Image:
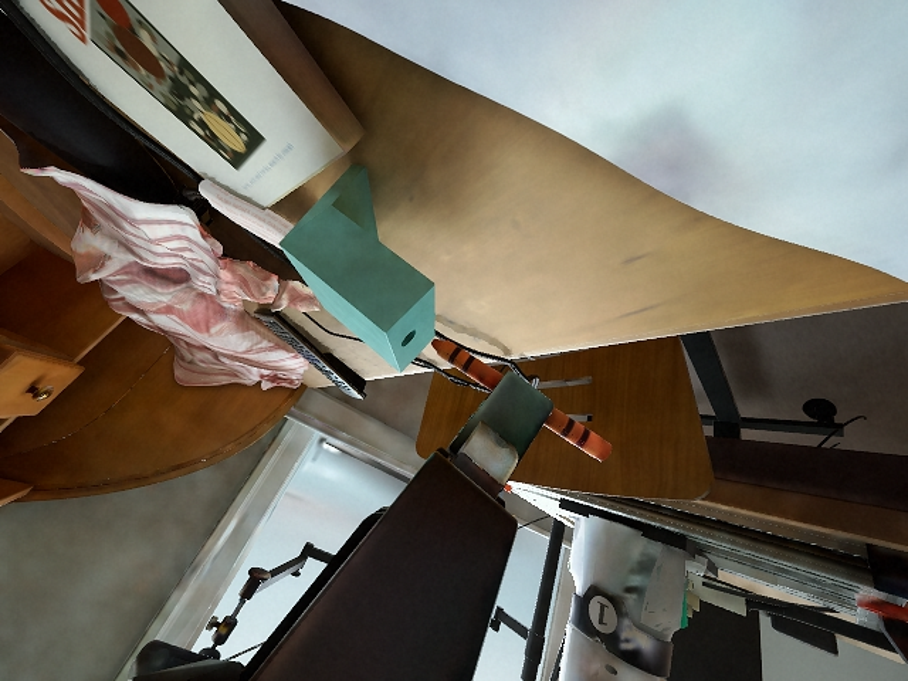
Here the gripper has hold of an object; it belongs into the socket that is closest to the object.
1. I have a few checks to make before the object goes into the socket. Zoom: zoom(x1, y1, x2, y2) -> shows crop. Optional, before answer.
zoom(350, 260, 500, 410)
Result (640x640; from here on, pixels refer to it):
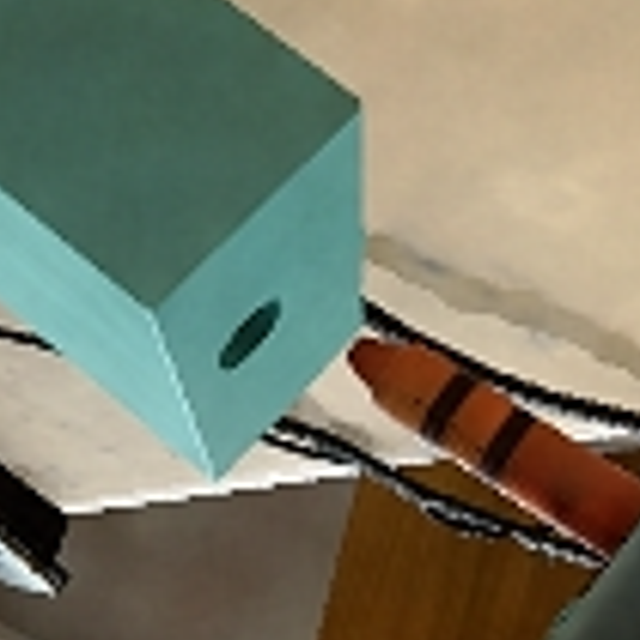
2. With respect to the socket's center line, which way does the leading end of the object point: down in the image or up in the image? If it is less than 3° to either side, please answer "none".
down
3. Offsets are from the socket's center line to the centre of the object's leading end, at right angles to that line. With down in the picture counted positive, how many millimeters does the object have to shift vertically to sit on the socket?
5 mm
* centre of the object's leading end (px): [352, 347]
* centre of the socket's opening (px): [251, 335]
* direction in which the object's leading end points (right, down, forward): [-0.83, -0.53, 0.16]
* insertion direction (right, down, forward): [-0.77, -0.61, 0.19]
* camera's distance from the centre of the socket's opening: 13.1 cm
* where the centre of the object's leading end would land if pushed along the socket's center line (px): [285, 293]
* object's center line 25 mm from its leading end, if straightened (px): [553, 507]
